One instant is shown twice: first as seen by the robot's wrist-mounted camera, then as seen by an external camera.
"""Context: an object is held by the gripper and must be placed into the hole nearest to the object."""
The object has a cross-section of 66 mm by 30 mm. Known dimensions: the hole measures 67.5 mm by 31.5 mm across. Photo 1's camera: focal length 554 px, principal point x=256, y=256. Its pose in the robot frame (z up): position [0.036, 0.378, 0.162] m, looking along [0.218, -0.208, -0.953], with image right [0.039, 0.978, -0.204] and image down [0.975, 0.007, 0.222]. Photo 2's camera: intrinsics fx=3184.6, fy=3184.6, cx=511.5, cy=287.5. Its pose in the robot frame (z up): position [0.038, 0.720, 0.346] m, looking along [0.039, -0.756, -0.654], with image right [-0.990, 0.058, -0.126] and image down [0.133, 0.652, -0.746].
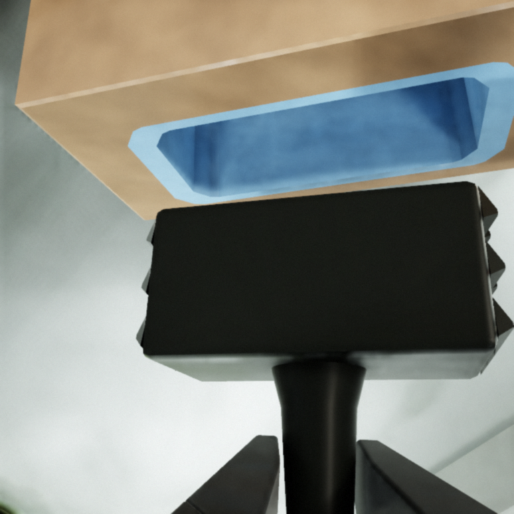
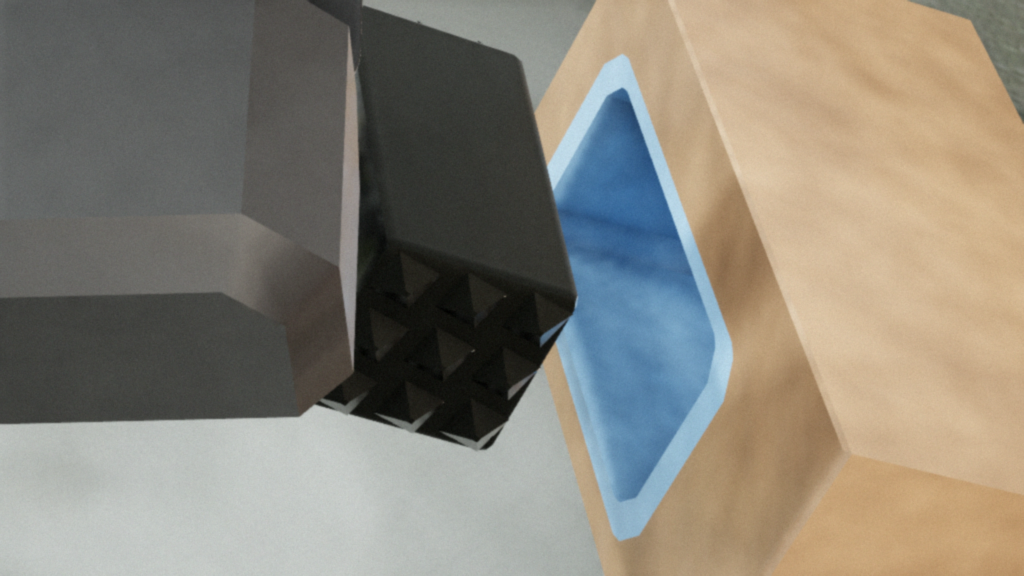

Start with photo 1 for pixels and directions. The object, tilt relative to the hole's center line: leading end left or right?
right

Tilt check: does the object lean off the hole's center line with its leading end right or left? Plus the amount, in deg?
3 degrees right

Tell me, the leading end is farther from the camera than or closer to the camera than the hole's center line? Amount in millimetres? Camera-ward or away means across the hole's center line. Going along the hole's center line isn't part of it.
0.4 mm closer
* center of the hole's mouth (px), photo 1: x=319, y=147
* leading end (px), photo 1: x=316, y=224
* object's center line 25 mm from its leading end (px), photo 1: x=318, y=343
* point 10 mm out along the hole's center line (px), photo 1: x=322, y=188
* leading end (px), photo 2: x=508, y=249
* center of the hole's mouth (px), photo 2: x=620, y=288
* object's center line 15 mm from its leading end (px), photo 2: x=415, y=220
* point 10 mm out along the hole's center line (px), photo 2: x=560, y=272
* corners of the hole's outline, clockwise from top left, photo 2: x=620, y=71, x=723, y=358, x=621, y=521, x=532, y=227
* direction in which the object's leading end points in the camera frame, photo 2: [0.89, 0.27, 0.37]
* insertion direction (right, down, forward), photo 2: [0.89, 0.22, 0.40]
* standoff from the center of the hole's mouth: 18.5 mm
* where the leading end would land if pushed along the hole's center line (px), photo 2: x=620, y=277
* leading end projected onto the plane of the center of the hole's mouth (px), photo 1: x=311, y=147

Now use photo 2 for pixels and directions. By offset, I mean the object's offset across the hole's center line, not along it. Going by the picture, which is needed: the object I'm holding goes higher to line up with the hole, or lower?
lower

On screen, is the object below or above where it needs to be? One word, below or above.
above
